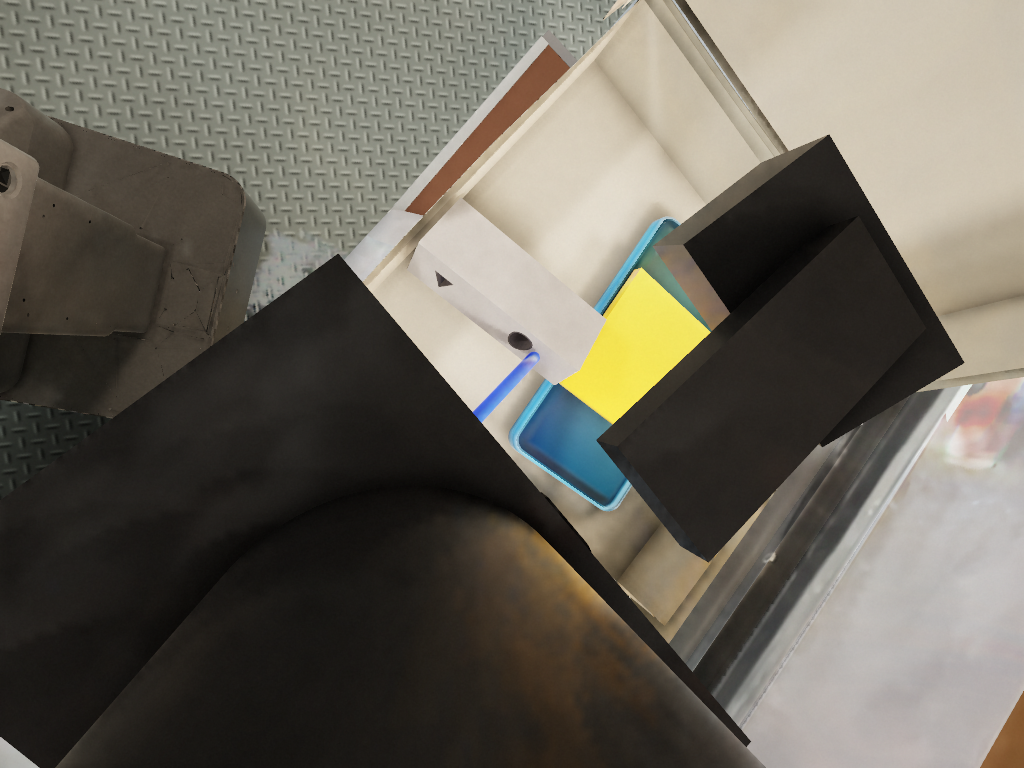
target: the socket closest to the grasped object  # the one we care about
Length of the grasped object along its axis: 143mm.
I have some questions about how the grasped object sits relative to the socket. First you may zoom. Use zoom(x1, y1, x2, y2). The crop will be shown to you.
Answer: zoom(460, 300, 580, 420)
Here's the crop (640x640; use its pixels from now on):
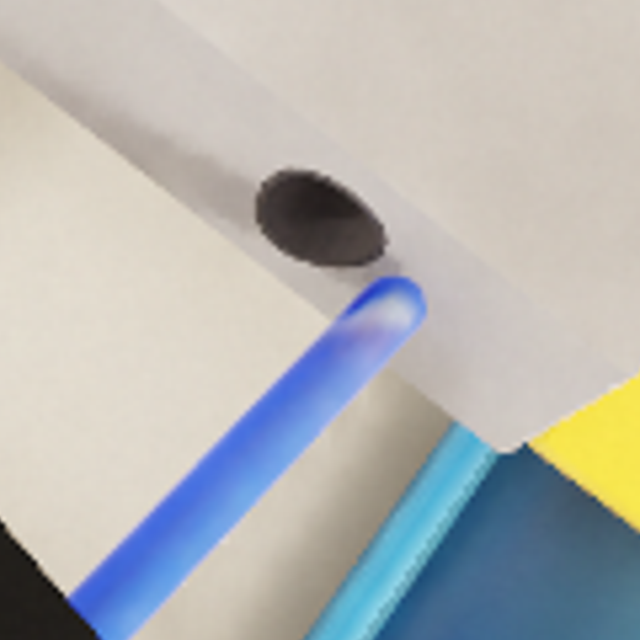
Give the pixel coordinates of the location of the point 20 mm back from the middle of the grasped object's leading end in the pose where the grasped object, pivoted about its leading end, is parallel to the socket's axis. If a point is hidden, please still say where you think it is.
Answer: (300, 461)
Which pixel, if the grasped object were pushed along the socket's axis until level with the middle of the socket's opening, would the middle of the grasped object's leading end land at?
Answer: (405, 289)
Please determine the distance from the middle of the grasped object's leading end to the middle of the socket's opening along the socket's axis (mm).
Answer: 0.5 mm
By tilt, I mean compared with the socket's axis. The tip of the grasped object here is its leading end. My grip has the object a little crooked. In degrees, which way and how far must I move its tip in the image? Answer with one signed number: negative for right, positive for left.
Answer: 9.0°
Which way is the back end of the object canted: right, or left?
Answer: It's canted left.
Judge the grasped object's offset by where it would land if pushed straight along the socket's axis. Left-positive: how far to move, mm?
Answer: 9.7 mm
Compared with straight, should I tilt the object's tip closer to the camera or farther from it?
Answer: Closer to the camera.
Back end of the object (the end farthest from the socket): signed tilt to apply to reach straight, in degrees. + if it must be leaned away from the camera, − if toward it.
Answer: 8.6°
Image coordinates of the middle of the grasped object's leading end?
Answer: (403, 293)
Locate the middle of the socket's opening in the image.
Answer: (317, 223)
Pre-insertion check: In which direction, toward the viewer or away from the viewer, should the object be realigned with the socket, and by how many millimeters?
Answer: Toward the viewer, 1.3 mm
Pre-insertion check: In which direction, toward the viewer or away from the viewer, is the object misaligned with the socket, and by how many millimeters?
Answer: Away from the viewer, 1.3 mm
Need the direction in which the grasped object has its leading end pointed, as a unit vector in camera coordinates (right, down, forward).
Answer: [0.54, -0.58, 0.61]
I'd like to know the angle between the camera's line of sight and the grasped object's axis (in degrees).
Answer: 47.8°
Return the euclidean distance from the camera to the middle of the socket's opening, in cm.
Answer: 21.9 cm
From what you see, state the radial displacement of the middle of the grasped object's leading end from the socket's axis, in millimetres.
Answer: 9.8 mm
